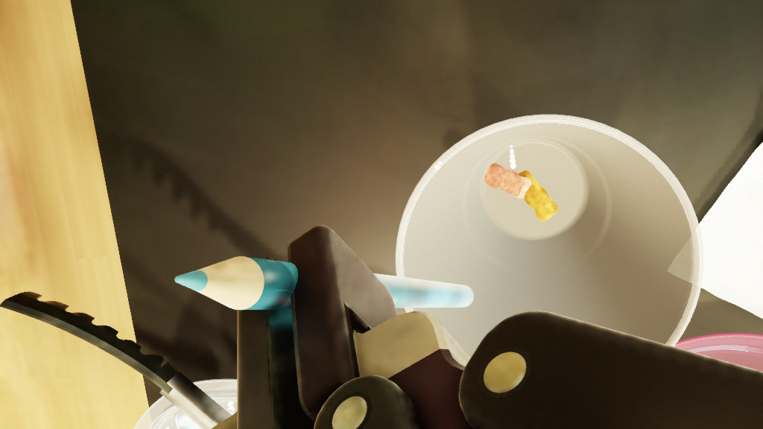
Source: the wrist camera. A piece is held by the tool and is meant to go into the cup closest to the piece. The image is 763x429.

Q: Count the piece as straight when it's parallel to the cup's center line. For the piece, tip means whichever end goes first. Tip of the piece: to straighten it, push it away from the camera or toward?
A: Toward
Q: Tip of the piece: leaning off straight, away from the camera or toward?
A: Away
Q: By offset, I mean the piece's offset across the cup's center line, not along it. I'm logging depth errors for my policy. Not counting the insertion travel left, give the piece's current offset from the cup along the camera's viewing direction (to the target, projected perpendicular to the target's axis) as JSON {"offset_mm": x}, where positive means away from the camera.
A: {"offset_mm": 11.7}
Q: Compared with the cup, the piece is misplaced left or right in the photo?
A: Left
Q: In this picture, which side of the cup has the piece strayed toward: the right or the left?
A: It has strayed toward the left.
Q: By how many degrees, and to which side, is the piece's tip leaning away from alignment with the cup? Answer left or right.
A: 9 degrees, right
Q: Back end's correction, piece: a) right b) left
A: a
